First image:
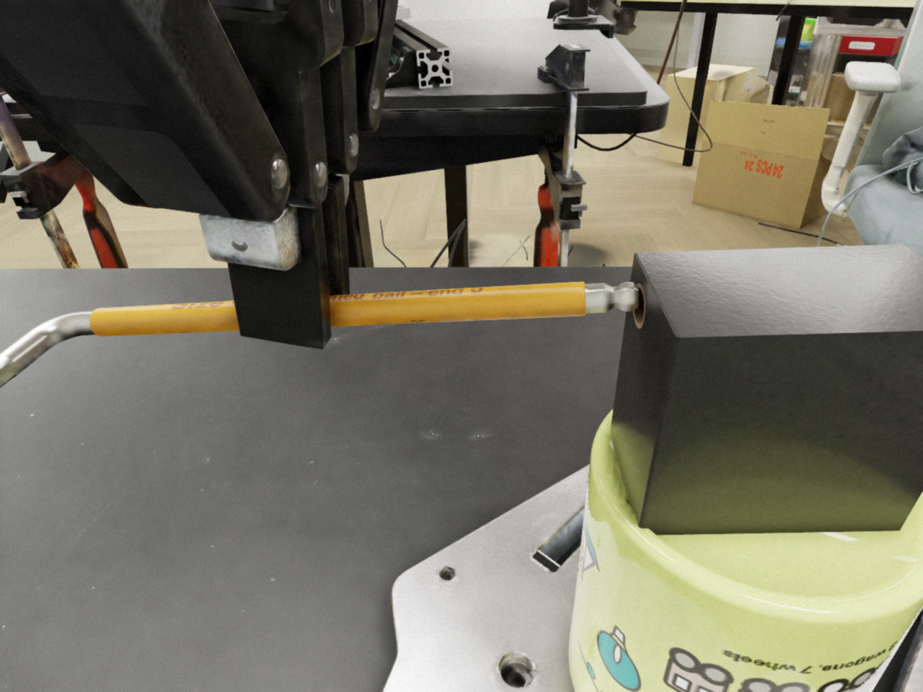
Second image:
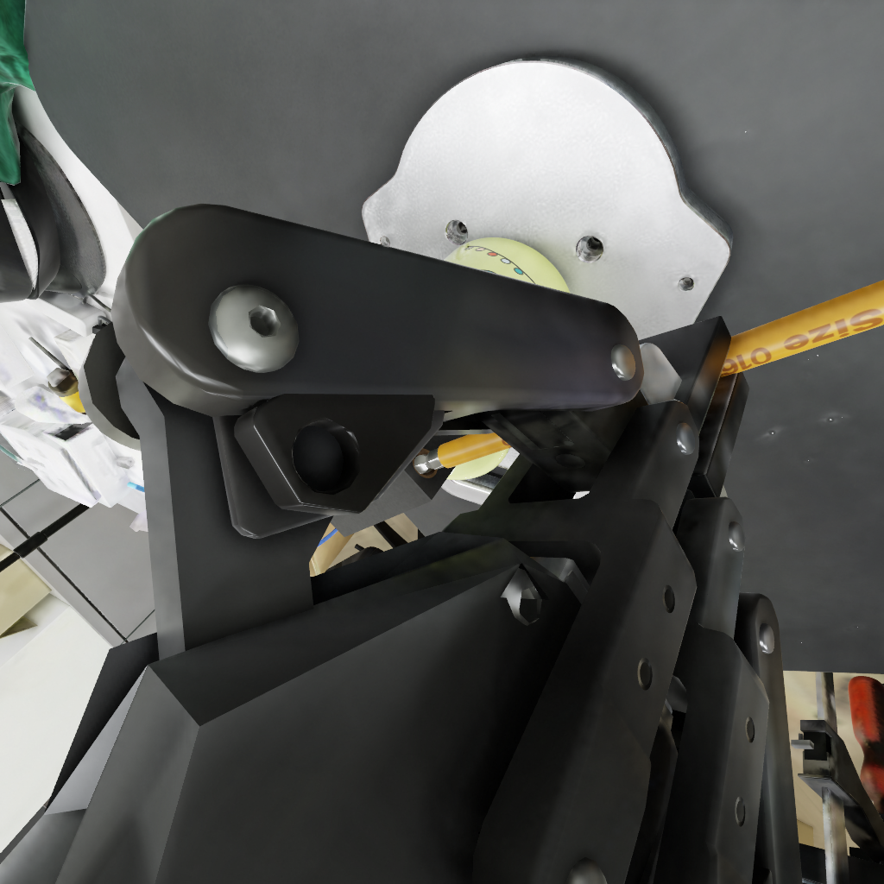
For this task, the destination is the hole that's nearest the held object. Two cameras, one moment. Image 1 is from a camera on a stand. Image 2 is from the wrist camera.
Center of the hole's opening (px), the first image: (638, 305)
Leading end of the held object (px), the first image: (638, 296)
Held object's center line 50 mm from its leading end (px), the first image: (421, 307)
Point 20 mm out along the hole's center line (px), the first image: (550, 308)
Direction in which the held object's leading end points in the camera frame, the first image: [0.98, -0.04, -0.22]
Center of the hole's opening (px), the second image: (425, 463)
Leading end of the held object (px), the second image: (418, 465)
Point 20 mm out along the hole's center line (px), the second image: (463, 443)
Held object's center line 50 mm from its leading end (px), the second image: (553, 417)
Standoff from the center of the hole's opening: 0.9 mm
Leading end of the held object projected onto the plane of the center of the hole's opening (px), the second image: (417, 466)
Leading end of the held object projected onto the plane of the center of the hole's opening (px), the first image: (642, 295)
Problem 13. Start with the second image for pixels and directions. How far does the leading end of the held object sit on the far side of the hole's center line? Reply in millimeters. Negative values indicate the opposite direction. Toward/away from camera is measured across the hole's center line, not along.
-3.8
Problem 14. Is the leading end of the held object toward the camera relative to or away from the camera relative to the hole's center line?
Toward
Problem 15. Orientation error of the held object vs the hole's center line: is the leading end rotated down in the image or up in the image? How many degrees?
Up, 6°
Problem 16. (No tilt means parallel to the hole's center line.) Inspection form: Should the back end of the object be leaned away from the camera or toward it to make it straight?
The back end should be leaned 9° toward the camera.
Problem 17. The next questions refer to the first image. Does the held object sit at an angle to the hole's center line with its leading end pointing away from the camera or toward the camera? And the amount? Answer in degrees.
Toward, 11°
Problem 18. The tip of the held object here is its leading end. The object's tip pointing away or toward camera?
toward
